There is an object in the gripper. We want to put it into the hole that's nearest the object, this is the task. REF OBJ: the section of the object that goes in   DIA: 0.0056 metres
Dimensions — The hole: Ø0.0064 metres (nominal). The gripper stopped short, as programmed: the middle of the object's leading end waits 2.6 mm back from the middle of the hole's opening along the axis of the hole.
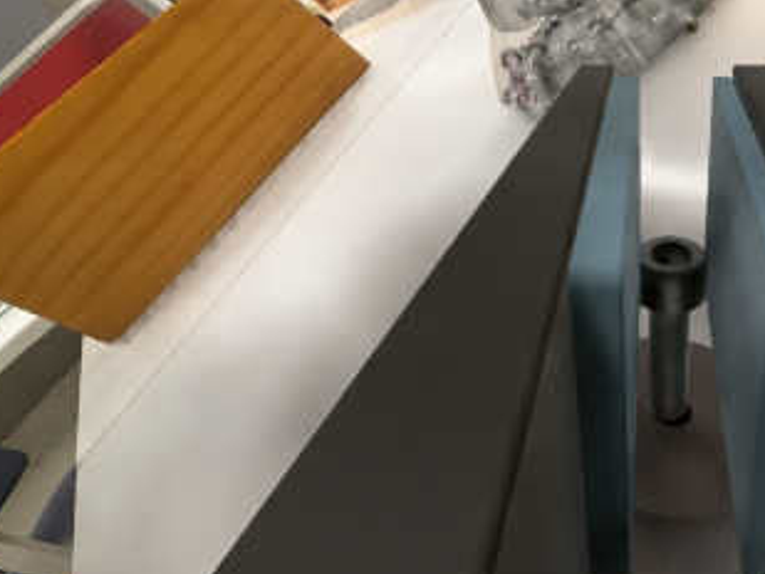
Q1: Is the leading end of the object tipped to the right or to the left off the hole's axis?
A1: Right
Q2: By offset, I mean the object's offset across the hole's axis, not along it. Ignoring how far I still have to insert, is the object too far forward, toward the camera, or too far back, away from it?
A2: It's too far forward.
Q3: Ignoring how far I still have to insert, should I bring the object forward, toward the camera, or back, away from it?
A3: I should bring it back.
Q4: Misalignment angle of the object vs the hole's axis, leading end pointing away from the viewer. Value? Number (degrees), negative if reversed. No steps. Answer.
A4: 5
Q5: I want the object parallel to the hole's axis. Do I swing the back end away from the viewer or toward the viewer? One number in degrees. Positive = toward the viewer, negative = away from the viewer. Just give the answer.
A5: -5
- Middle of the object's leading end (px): [667, 406]
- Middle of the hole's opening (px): [671, 410]
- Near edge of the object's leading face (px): [665, 422]
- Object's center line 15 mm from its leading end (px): [669, 323]
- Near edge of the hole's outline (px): [669, 426]
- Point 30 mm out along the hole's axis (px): [693, 230]
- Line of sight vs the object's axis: 43°
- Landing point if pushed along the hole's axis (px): [665, 420]
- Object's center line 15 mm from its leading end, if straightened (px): [678, 318]
